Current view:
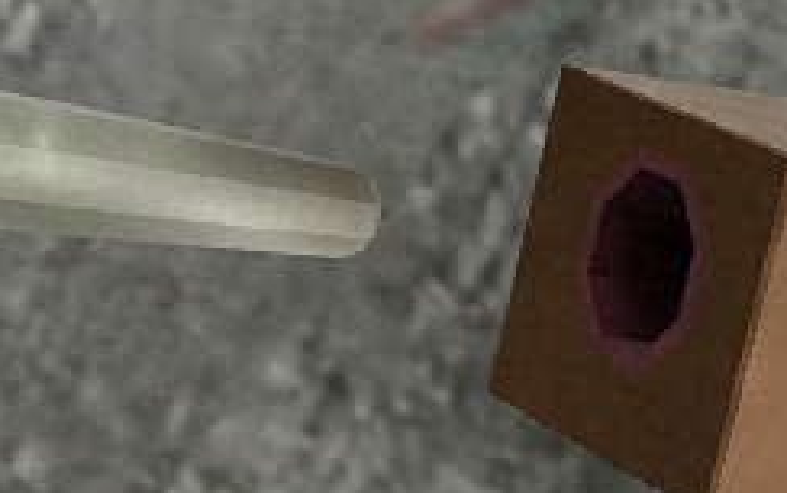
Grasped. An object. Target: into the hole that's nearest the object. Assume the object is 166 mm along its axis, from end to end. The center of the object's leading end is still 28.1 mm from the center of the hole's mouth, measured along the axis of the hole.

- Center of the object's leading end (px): (362, 213)
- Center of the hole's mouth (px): (639, 261)
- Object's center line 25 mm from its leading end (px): (77, 170)
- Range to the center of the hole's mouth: 31.0 cm
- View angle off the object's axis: 61°
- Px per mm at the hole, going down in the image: 12.1
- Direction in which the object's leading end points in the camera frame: [0.88, 0.08, 0.47]
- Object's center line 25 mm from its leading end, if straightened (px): (76, 177)
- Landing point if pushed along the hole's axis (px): (658, 250)
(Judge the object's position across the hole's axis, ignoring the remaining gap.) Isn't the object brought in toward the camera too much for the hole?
Yes
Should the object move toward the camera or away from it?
away
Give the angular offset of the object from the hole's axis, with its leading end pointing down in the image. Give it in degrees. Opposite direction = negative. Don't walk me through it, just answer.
1
